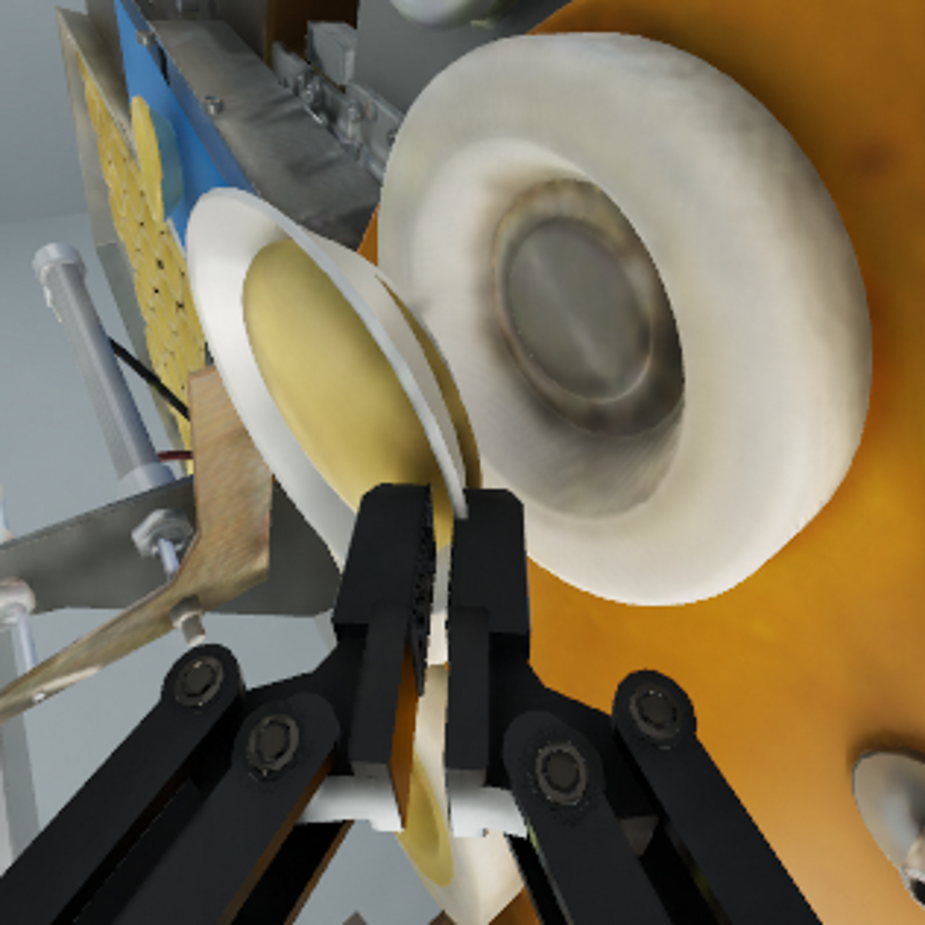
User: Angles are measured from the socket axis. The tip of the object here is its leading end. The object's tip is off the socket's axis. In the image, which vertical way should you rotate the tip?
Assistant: Down
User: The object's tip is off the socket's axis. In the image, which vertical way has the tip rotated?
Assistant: Up
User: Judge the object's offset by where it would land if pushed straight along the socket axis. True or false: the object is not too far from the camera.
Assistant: False
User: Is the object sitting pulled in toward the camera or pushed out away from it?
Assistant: Pushed out away from the camera, 8.1 mm.
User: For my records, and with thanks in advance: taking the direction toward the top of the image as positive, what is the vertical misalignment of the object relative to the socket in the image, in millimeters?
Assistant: +2.9 mm
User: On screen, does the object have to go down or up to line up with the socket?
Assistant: Down
